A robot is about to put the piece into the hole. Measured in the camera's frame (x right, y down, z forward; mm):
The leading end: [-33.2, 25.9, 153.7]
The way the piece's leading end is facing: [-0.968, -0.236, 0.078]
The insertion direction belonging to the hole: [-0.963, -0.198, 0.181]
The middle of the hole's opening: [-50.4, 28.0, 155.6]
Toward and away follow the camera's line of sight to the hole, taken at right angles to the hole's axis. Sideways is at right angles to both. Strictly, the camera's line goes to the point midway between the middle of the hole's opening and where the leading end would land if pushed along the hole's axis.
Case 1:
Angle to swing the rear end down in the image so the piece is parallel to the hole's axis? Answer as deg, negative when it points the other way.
-1
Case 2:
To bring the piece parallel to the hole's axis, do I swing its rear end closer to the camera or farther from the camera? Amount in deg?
6° closer
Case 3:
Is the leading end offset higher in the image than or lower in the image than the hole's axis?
higher
